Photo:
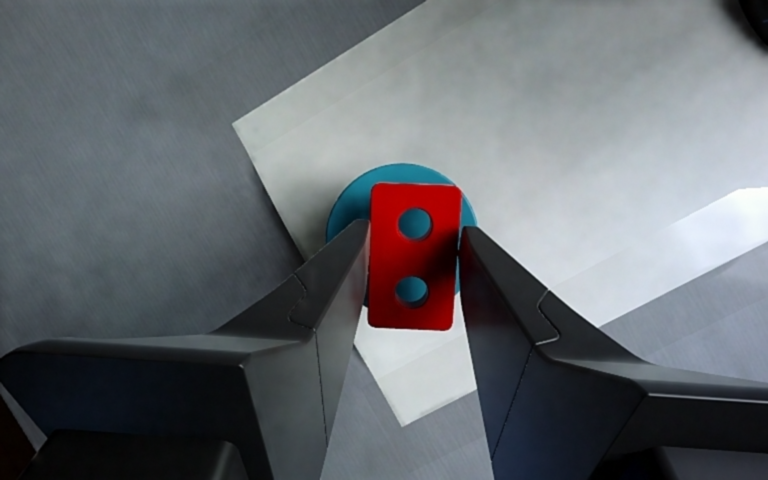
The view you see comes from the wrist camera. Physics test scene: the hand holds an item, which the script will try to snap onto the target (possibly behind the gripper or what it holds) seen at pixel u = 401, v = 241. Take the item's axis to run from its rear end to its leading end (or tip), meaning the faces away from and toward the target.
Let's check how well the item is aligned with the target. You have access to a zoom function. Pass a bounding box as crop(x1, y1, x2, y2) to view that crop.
crop(210, 70, 560, 420)
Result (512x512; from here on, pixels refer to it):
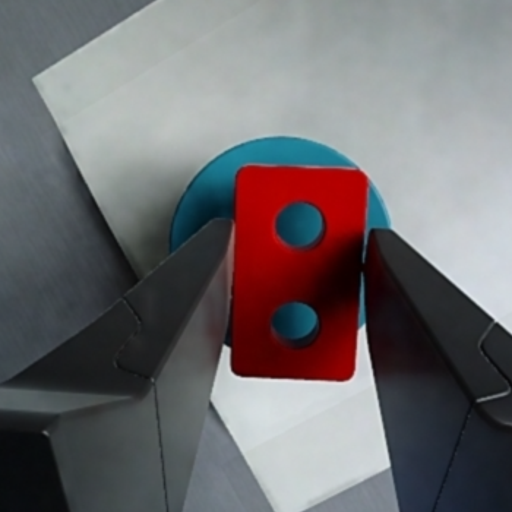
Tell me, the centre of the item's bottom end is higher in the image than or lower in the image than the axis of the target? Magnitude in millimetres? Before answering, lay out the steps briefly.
Leading end at (295, 269), target at (279, 250)
Gap along the axis ≈ 11.1 mm
Pushed straight on, it lands at (295, 263)
Its miss has a component of 12.9 px down in the image
Scale that way ≈ 4.37 px/mm
Offset = 12.9 / 4.37 = 3.0 mm
Final answer: 3.0 mm lower
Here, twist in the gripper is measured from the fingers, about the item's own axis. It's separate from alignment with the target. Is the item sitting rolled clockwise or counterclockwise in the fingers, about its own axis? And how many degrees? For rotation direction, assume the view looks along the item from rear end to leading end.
1 degree counterclockwise
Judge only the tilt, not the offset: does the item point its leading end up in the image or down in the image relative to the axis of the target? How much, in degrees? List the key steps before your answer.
Leading end at (295, 269)
10 mm back along its center line: (297, 281)
If it were straight, that would be at (295, 276)
The difference has a component of 5.0 px down in the image
At about 5.17 px/mm, that's 5.0 / 5.17 = 1.0 mm
Its rear end leans asin(1.0 / 10) = 6° that way, so its leading end points up in the image
Final answer: 6 degrees up
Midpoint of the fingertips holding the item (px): (293, 246)
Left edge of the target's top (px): (167, 250)
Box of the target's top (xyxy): [168, 135, 394, 361]
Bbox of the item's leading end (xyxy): [231, 163, 364, 369]
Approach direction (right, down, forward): [0.06, -0.09, 0.99]
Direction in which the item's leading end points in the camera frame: [0.03, -0.19, 0.98]
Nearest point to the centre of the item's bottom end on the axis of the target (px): (278, 255)
